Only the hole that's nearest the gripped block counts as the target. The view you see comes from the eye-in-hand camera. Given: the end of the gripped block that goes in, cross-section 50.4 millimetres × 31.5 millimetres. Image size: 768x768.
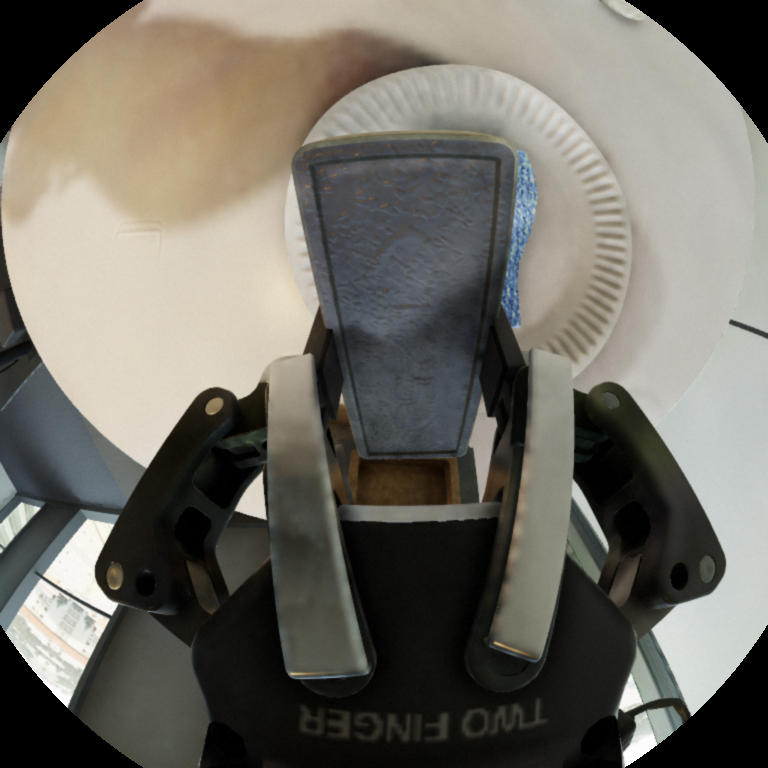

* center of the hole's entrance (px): (405, 484)
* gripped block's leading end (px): (411, 432)
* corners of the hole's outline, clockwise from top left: (359, 454), (449, 459), (453, 513), (354, 509)
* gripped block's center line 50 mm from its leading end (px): (411, 358)
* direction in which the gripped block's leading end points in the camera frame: [0.07, 0.67, 0.74]
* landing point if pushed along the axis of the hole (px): (404, 455)
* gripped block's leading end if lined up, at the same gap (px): (413, 464)

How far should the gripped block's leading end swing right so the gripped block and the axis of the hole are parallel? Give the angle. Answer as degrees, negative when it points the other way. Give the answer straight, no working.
-10

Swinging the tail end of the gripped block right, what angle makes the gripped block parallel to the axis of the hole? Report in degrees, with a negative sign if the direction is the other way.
10

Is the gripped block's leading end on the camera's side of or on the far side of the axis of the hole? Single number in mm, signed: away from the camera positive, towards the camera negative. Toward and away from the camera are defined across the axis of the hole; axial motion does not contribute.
16.6

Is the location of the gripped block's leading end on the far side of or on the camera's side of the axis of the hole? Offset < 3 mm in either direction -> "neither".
far side

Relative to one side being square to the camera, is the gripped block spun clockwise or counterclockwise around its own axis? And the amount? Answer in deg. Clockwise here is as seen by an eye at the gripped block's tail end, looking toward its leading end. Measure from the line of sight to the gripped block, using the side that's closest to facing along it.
counterclockwise, 1°
